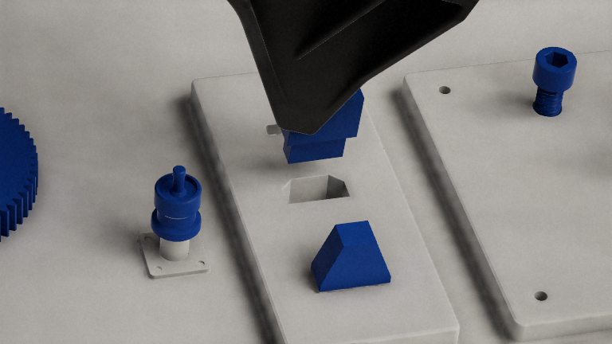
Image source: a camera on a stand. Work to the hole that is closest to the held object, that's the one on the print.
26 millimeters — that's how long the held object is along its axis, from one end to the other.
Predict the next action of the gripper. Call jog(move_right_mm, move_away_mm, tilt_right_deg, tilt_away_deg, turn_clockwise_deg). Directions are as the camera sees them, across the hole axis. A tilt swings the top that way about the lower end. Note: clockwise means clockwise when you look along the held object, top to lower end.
jog(2.0, -6.9, -3, 5, 0)
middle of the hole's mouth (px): [314, 188]
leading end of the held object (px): [311, 150]
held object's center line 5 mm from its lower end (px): [313, 138]
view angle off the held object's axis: 43 degrees
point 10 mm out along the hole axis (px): [317, 162]
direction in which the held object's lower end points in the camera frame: [-0.12, 0.67, 0.73]
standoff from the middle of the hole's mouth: 8 mm
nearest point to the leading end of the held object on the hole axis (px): [316, 166]
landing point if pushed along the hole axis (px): [309, 171]
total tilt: 6 degrees
